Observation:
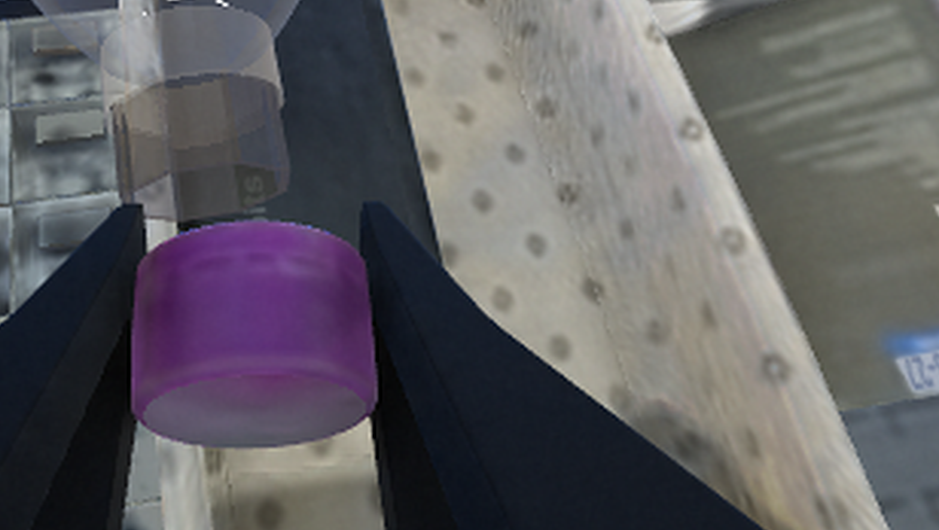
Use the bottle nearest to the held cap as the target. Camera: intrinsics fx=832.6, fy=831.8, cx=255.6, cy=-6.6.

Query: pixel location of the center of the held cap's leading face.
(251, 276)

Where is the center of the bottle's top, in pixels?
(206, 193)

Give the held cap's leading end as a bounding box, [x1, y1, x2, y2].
[135, 219, 366, 323]

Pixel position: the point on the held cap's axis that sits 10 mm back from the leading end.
(253, 354)

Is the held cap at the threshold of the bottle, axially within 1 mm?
no

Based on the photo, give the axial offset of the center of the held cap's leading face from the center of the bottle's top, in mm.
11.9

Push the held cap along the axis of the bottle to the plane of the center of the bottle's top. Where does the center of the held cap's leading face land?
(237, 189)

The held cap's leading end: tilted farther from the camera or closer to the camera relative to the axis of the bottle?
farther

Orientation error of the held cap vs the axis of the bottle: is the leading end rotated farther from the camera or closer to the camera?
farther

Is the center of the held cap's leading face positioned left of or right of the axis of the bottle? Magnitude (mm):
4.3 mm right

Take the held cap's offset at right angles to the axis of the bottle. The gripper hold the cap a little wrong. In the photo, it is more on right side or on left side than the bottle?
Right side

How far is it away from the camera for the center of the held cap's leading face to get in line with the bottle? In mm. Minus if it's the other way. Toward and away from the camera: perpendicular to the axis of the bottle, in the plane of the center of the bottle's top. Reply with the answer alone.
-0.4

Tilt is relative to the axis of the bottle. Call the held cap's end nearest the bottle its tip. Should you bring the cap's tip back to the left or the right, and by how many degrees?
The left, 7°

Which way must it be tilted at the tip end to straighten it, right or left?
left
